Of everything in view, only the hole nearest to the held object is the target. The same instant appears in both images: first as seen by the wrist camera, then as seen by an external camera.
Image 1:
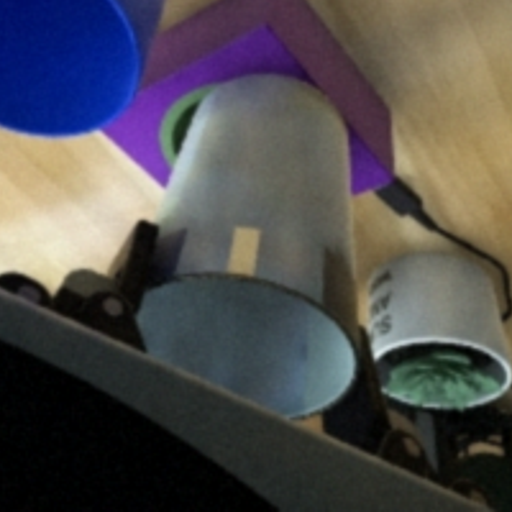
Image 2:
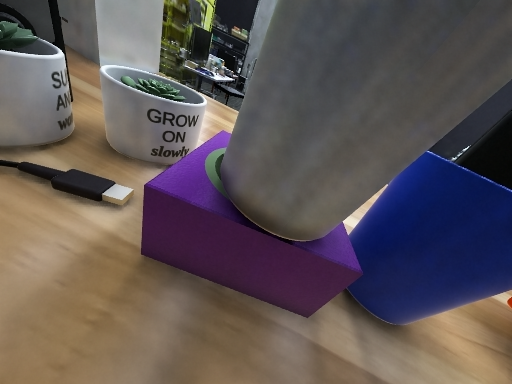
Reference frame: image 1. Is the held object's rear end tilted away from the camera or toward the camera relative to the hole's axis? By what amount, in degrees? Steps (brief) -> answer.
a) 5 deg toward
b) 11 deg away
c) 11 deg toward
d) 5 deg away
Leading end at [269, 134]
50 mm back along its center line: [255, 225]
If it were straight, that would be at [254, 233]
The difference has a component of 8.0 px toward the camera
At about 1.76 px/mm, that's 8.0 / 1.76 = 4.5 mm
Its rear end leans asin(4.5 / 50) = 5° that way, so its leading end points away from the camera
So: a

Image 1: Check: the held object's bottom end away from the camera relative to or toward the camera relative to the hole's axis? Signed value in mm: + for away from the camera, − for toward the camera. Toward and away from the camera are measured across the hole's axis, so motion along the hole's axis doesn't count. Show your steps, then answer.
Image 1: leading end at [269, 134], hole at [246, 150]
Image 2: leading end at [276, 191], hole at [268, 178]
Let g be the gap along the axis, d the offset away from image 1's camera, and s the offset to the right in image 1
s ≈ 8.7 mm
In image 1 it looks -8.6 mm out along the axis: 0.73 g + 0.68 d - 0.02 s = -8.6
In image 2 it looks 7.3 mm across the axis (right is positive): -0.79 d - 0.61 s = 7.3
Solving: g = 3.3 mm, d = -16.0 mm
So: -16.0

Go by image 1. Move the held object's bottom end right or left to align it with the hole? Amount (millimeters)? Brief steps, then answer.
Leading end at [269, 134], hole at [246, 150]
Gap along the axis ≈ 3.3 mm
Pushed straight in, it lands at [270, 128]
Its miss has a component of 20.2 px right
Scale that way ≈ 2.31 px/mm
Offset = 20.2 / 2.31 = 8.7 mm
So: left, 8.7 mm
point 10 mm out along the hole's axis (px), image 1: [242, 167]
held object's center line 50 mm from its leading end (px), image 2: [339, 98]
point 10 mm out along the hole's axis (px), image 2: [274, 165]
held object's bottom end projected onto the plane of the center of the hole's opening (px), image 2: [274, 196]
